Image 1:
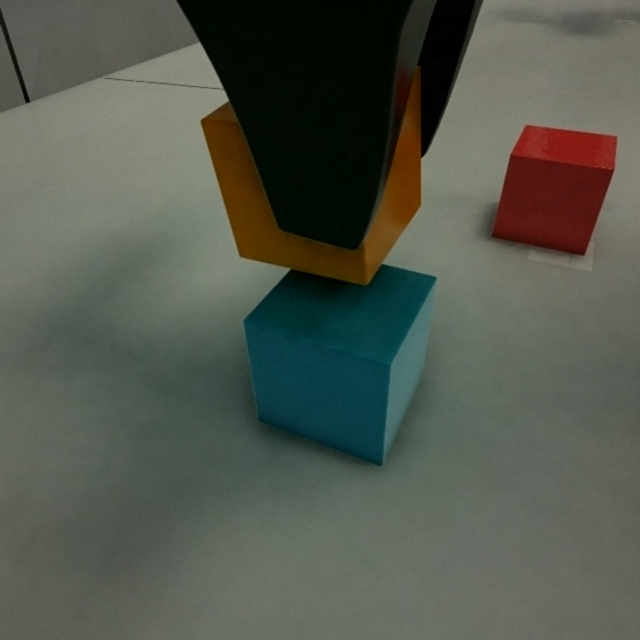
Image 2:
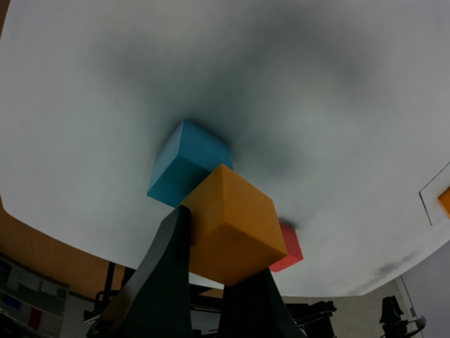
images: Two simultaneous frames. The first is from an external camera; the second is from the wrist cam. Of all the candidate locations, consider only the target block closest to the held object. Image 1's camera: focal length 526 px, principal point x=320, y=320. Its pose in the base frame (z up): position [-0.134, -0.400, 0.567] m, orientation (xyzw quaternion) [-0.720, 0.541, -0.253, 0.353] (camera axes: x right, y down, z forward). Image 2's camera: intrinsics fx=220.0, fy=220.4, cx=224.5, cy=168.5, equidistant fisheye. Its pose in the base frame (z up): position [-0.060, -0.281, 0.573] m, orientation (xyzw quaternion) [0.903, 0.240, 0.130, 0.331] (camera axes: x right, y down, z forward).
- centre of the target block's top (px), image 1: x=344, y=296
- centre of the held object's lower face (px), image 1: x=332, y=231
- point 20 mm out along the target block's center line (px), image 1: x=345, y=230
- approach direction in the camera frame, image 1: [0.02, 0.78, 0.62]
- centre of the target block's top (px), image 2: x=189, y=191
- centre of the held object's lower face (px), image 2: x=224, y=203
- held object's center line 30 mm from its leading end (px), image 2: x=227, y=244
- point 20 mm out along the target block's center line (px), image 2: x=188, y=218
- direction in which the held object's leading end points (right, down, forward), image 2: [-0.04, -0.56, 0.83]
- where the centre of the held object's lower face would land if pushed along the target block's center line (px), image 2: x=223, y=192
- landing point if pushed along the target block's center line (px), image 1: x=332, y=256
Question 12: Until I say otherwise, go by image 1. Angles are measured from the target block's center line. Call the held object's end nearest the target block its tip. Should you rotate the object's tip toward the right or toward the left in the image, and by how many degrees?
Toward the left, 6.4°
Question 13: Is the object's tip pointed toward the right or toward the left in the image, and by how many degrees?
Toward the right, 6.4°
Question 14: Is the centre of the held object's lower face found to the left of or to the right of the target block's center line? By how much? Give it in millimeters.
left, 3.6 mm
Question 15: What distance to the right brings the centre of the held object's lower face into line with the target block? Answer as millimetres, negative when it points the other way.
3.6
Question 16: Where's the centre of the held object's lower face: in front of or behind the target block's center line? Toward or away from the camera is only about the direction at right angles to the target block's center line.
behind
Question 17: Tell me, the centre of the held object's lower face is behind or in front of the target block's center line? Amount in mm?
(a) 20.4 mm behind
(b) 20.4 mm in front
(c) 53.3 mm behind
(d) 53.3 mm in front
a
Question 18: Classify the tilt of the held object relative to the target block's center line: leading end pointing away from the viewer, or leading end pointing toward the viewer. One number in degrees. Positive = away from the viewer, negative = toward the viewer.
4.1
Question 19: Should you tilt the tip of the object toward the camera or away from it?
toward
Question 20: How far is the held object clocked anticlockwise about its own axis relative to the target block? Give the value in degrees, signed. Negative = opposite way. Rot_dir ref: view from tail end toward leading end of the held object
-2.8
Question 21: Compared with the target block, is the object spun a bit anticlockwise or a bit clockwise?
clockwise
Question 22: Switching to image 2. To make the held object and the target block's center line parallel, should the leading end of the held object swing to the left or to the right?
left
